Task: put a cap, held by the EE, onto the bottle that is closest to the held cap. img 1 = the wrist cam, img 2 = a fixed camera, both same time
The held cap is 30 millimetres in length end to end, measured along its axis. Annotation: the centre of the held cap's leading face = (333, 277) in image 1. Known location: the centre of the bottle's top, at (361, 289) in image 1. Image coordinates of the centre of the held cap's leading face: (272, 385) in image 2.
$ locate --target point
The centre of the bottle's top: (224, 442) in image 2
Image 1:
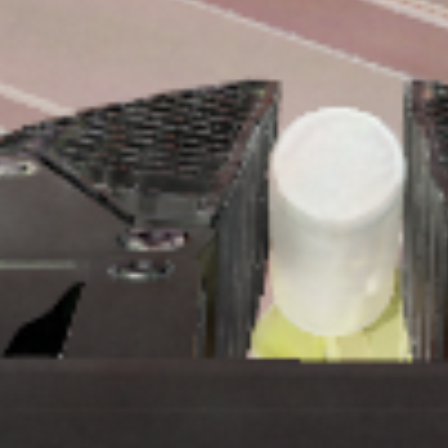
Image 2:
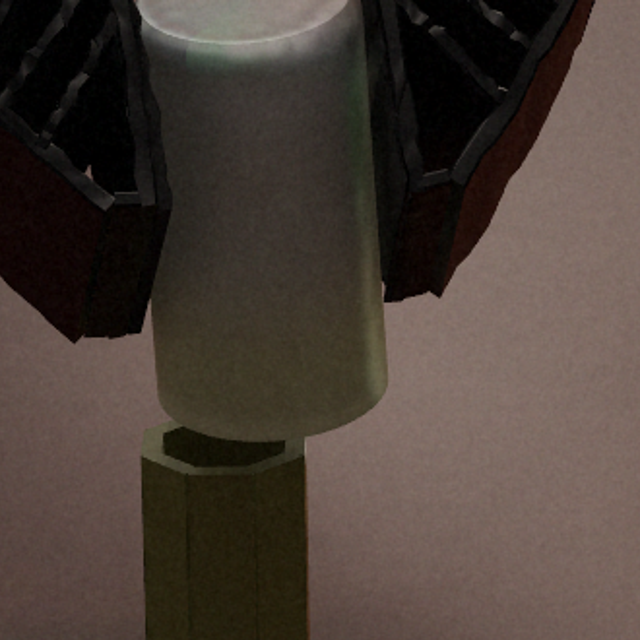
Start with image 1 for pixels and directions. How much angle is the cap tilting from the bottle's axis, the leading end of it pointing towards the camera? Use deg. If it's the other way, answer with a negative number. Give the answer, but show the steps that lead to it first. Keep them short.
If it were straight, the cap would be seen about 19° from end-on
It's seen about 25° from end-on
Its back end leans 25 - 19 = 6° further from the camera, so its leading end points nearer to the camera
Answer: 6
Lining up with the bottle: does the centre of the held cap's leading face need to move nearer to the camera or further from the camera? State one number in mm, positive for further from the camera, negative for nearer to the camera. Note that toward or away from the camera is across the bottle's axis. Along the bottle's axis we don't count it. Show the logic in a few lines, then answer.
Image 1: leading end at (333, 277), bottle at (361, 289)
Image 2: leading end at (272, 385), bottle at (224, 442)
Let g be the gap along the axis, d the offset away from image 1's camera, and s the offset to the right in image 1
s ≈ -3.4 mm
In image 1 it looks 2.0 mm out along the axis: 0.32 g + 0.95 d + 0.03 s = 2.0
In image 2 it looks 4.0 mm out along the axis: 0.92 g - 0.36 d - 0.12 s = 4.0
Solving: g = 4.2 mm, d = 0.8 mm
Answer: -0.8
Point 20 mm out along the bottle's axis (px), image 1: (355, 235)
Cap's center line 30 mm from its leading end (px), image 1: (337, 162)
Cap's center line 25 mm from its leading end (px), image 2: (249, 63)
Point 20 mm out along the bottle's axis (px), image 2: (218, 175)
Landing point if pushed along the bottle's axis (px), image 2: (273, 440)
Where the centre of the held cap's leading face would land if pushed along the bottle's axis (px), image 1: (335, 287)
